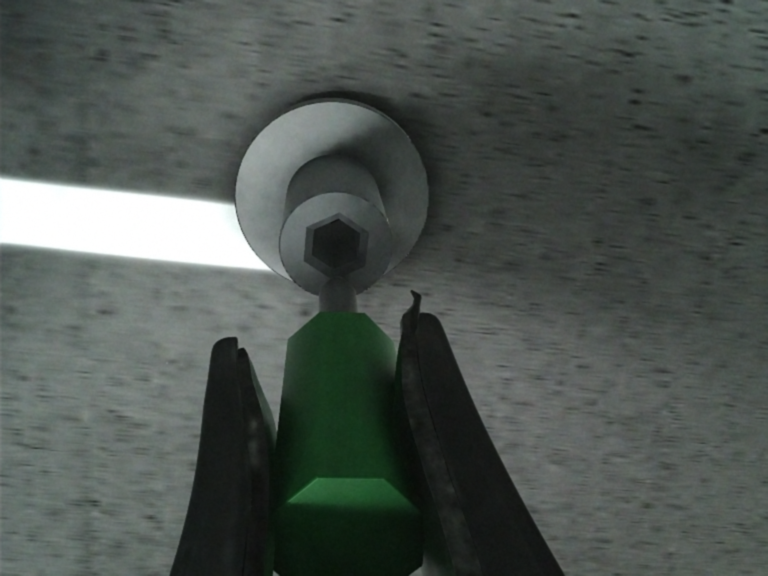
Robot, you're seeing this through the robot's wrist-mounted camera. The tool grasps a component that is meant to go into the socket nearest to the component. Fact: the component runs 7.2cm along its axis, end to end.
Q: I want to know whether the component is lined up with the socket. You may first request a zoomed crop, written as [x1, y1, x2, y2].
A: [220, 180, 440, 400]
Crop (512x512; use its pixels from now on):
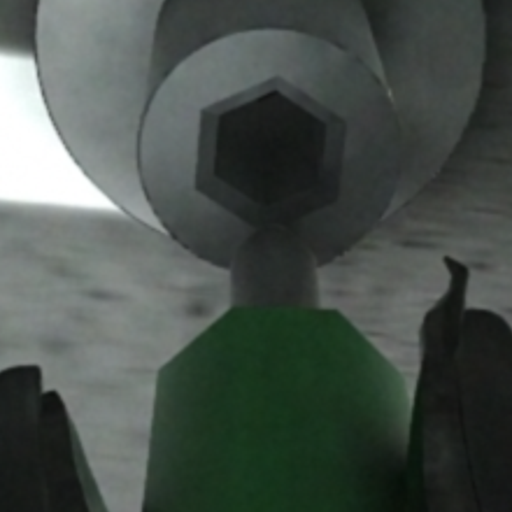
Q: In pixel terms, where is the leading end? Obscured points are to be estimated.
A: (272,239)
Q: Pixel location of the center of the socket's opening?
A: (270,156)
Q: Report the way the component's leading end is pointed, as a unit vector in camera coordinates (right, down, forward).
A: [-0.08, -0.37, 0.93]
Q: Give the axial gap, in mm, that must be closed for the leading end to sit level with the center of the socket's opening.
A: 0.9 mm
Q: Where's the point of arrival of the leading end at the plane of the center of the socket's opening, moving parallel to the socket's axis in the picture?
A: (272,235)
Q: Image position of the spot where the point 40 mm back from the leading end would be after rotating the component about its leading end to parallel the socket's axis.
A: (288,479)
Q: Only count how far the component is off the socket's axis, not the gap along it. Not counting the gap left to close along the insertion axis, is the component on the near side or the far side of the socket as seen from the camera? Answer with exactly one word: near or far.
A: far
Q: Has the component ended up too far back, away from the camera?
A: Yes
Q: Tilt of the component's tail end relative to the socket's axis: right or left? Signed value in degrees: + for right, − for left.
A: -0.5
